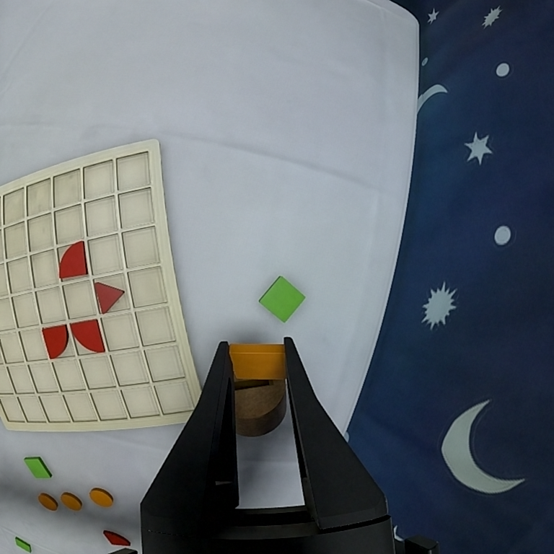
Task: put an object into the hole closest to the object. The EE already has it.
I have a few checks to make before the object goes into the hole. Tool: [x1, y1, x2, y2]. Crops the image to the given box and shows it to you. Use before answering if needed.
[210, 310, 340, 440]
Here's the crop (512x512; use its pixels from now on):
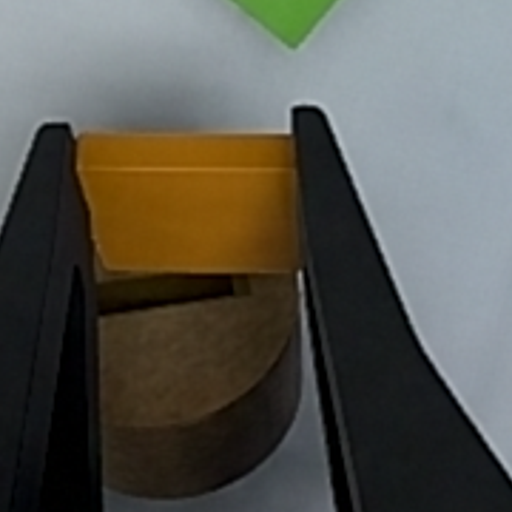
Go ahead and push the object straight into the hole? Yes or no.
No. Swing the object's tail end 5.6 degrees further from the camera, pivoting on its leading end. Twist it 11.9 degrees anticlockwise, as seen from its tail end. Shift the object 8.9 mm to the left and 12.6 mm further from the camera. Then guide it straight in.
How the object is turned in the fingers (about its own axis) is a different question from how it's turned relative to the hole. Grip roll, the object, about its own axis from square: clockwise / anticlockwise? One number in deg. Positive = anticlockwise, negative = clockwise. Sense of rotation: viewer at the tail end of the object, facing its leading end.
-5.3
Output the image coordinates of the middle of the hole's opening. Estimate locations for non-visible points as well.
[147, 293]
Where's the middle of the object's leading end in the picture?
[204, 255]
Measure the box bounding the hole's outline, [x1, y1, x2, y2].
[61, 264, 234, 320]
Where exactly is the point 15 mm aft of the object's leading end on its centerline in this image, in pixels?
[194, 198]
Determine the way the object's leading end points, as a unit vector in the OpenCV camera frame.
[0.04, 0.73, 0.69]
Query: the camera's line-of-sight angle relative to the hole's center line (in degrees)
31.8
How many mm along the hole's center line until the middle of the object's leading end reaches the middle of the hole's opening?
26.8 mm
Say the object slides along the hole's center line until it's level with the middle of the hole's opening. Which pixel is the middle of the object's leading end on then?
[219, 351]
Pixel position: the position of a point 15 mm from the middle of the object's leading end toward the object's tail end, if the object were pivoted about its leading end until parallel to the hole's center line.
[194, 188]
